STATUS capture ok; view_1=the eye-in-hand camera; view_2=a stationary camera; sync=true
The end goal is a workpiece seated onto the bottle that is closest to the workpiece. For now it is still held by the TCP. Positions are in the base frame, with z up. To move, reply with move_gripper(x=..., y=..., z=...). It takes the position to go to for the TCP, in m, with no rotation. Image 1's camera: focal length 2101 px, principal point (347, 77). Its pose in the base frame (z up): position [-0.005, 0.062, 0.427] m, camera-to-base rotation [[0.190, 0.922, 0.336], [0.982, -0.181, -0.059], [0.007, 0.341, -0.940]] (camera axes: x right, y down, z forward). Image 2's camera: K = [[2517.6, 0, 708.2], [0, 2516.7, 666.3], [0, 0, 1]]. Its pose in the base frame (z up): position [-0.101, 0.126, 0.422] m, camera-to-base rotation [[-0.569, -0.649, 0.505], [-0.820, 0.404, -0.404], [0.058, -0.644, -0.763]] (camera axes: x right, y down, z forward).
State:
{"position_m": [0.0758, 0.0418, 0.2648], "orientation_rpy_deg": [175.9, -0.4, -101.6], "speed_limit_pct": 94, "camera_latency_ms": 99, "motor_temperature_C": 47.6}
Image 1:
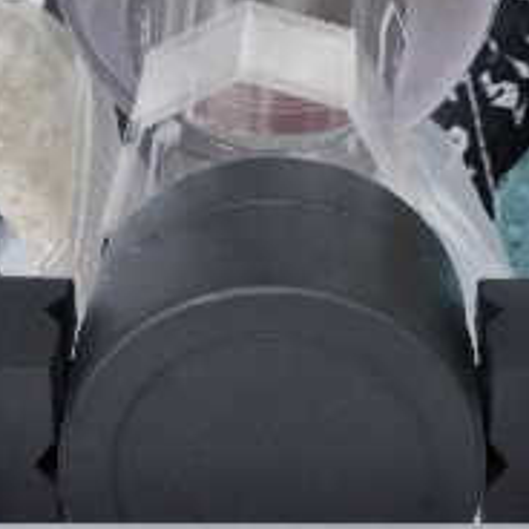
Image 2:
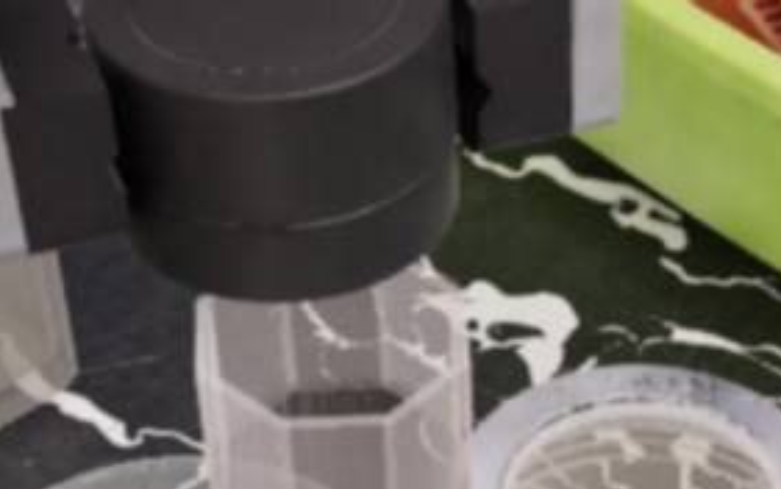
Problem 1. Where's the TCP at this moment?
[0.0758, 0.0418, 0.2648]
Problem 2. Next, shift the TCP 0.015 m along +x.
move_gripper(x=0.0908, y=0.0418, z=0.2648)
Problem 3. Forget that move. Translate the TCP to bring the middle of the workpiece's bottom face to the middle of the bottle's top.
move_gripper(x=0.0711, y=0.0405, z=0.2504)
